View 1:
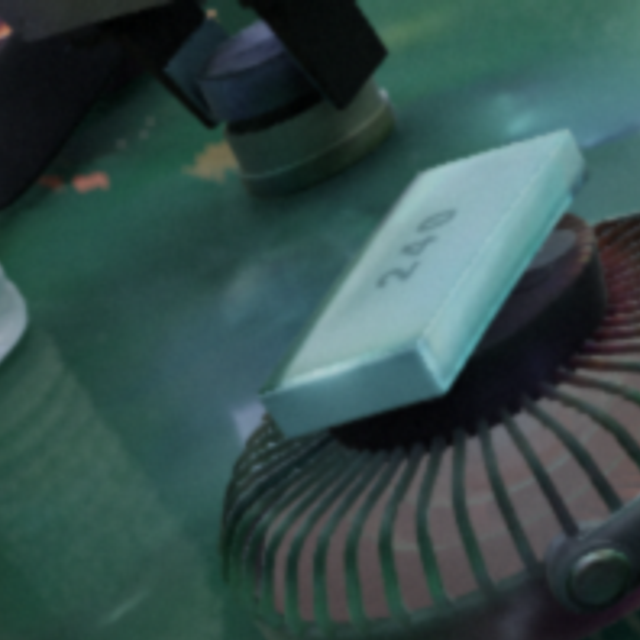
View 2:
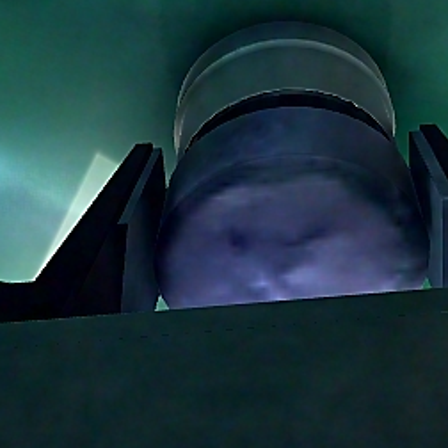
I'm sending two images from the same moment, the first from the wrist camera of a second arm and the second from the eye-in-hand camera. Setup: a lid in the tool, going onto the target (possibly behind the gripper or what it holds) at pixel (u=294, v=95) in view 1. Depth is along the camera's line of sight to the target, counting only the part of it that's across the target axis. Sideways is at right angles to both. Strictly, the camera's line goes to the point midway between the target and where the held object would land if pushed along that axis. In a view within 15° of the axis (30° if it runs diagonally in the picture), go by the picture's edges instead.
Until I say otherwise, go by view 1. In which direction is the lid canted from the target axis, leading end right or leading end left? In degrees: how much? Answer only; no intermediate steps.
left, 0.3°
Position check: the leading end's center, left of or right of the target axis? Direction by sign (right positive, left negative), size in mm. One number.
2.0
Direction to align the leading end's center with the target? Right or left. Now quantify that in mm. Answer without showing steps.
left, 2.0 mm
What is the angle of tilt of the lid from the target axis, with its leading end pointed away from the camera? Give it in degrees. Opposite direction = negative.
1.9
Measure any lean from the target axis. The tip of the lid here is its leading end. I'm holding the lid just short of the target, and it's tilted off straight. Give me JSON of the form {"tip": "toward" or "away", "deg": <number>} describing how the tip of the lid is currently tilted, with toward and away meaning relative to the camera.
{"tip": "away", "deg": 1.9}
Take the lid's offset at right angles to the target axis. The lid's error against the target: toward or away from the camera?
Away
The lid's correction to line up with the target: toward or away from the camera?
Toward
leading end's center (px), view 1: (291, 75)
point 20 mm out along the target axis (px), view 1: (275, 55)
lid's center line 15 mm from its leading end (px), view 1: (277, 45)
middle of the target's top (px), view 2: (289, 180)
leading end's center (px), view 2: (292, 210)
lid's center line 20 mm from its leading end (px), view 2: (294, 271)
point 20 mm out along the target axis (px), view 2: (294, 236)
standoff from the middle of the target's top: 8.4 mm
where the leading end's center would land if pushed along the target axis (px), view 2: (290, 187)
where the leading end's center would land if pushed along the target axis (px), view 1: (298, 91)
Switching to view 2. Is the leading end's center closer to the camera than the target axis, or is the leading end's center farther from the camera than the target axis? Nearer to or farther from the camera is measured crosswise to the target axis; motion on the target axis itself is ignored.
farther
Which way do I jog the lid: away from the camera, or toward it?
toward
